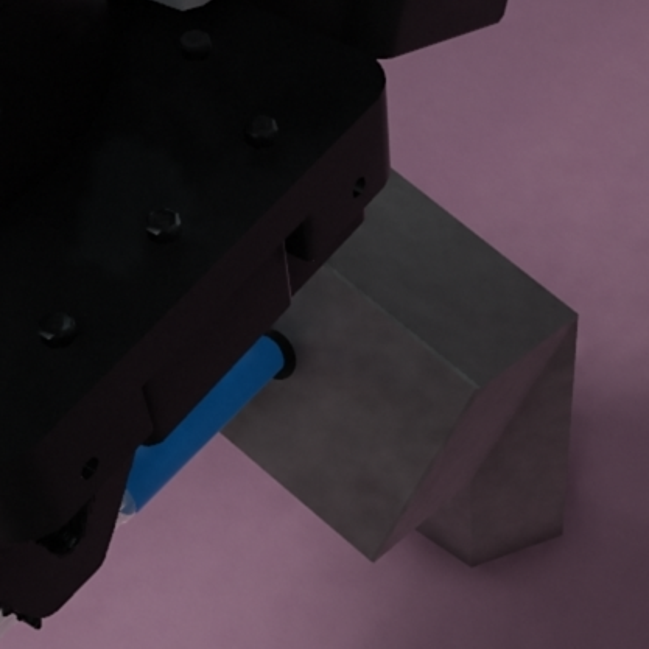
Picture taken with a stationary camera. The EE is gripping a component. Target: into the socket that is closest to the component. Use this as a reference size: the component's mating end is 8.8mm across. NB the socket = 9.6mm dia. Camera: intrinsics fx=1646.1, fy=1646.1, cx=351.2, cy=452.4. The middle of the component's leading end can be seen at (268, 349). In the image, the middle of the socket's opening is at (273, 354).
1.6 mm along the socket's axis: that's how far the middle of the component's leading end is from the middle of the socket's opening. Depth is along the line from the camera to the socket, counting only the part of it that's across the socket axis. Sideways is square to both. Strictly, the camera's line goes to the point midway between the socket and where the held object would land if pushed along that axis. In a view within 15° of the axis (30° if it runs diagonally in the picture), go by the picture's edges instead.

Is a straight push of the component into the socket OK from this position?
No. Swing the component's rear end 10 degrees toward the top of the picture and 13 degrees to the near side, pivoting on its leading end. Shift the component 1.2 mm toward the bottom of the picture and 1.1 mm to the far side. Then push it straight in.
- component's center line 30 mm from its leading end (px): (159, 453)
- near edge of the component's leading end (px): (280, 343)
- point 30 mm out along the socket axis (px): (167, 419)
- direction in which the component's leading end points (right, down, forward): [0.58, -0.61, 0.54]
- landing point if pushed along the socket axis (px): (274, 346)
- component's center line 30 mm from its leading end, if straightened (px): (161, 414)
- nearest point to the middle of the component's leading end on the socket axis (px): (268, 357)
